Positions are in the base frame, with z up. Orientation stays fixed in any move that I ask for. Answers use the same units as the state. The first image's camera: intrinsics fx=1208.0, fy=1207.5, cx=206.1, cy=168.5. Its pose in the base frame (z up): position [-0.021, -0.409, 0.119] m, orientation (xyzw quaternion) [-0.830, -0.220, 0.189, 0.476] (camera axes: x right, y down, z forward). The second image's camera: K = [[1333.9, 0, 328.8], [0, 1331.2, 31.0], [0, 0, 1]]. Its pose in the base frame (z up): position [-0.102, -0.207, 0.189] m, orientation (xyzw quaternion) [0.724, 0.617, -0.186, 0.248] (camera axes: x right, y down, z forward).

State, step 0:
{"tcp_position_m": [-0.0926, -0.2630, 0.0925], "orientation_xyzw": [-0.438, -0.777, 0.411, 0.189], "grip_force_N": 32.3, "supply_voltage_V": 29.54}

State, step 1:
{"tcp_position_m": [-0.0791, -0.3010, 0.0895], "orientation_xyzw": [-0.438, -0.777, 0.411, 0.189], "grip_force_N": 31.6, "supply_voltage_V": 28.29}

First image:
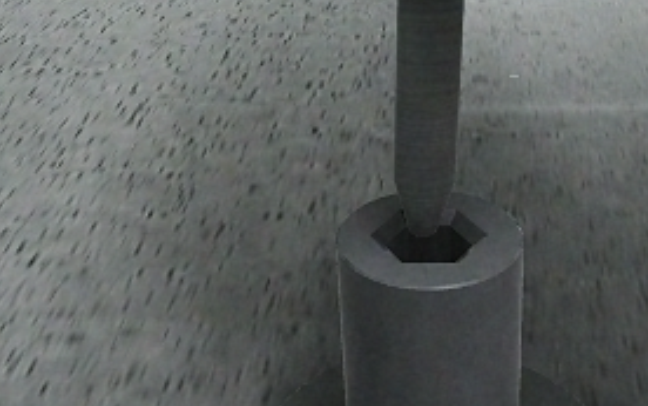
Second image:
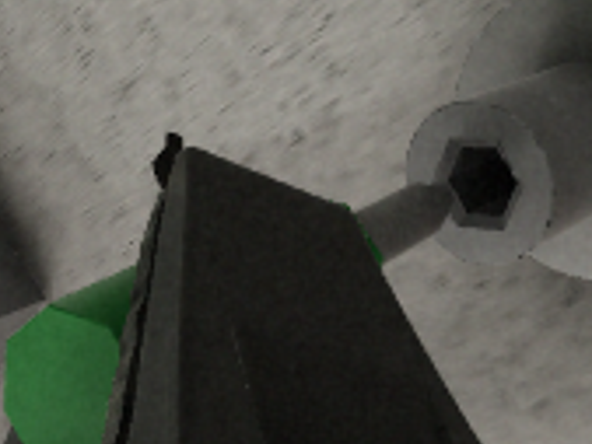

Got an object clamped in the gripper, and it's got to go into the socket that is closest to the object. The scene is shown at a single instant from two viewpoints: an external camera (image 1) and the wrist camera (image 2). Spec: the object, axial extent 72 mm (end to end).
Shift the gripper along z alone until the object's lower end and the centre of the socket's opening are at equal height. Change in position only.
[0.0000, 0.0000, -0.0027]
